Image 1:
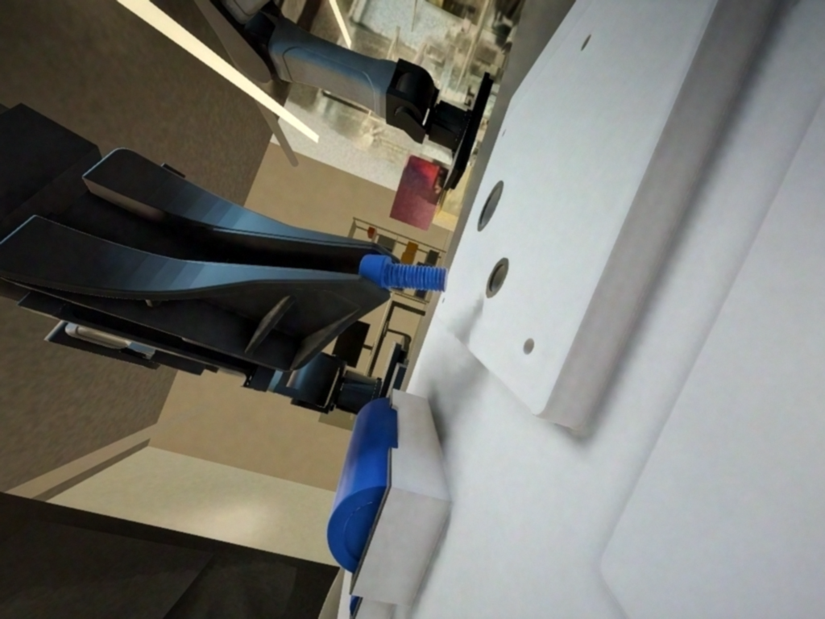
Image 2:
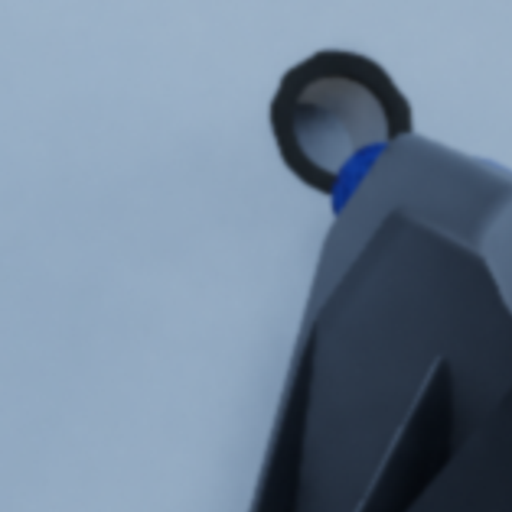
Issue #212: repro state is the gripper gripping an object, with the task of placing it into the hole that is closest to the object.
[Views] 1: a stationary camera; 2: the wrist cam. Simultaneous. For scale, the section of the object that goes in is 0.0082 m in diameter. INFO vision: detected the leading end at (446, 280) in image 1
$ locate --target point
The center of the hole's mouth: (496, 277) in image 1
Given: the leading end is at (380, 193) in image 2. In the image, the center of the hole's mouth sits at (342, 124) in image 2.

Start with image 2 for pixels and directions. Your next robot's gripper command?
Tilt the object's tail end 4° to the right and 23° toward the top of the picture, pivoting on its leading end. Move the object 1.5 mm to the right and 8.8 mm toward the top of the picture. Then push it straight in.
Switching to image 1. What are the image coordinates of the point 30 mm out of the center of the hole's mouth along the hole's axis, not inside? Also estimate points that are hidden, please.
(403, 243)
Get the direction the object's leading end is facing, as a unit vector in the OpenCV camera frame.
[0.97, 0.12, -0.23]
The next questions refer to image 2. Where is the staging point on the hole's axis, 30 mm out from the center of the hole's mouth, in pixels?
(479, 26)
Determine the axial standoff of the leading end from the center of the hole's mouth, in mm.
13.0 mm
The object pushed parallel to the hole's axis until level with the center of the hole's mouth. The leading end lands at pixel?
(326, 225)
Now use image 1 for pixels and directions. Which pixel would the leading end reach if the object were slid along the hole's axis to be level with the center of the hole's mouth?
(482, 292)
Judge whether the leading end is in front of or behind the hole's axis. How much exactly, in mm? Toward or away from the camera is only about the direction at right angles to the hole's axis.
behind, 6.7 mm
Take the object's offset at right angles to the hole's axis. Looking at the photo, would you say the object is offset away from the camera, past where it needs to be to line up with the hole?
Yes
